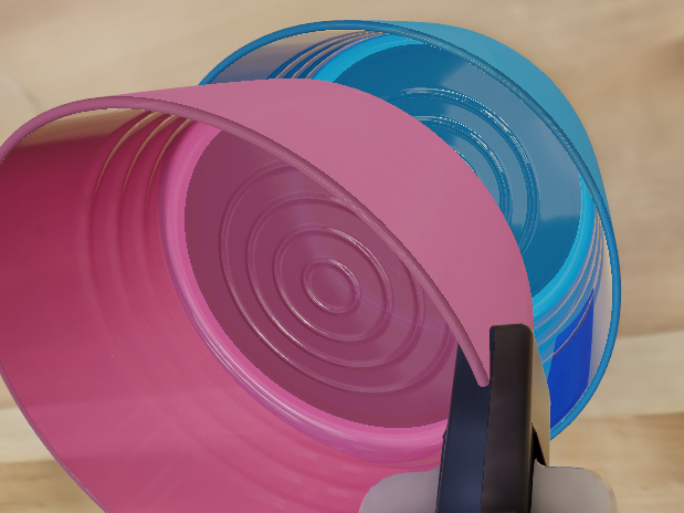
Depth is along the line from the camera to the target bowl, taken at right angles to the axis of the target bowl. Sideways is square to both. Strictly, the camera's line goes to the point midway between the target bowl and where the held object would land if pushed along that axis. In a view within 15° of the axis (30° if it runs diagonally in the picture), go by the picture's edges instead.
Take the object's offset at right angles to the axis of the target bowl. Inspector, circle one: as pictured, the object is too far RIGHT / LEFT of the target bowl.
Left
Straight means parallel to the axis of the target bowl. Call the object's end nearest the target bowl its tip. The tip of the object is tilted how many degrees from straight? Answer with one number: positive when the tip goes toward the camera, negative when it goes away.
+5°
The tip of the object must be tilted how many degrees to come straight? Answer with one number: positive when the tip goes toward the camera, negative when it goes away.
-5°
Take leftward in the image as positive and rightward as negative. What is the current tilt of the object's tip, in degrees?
-2°
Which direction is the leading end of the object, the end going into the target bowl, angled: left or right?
right
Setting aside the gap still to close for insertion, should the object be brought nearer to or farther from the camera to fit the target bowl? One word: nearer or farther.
farther
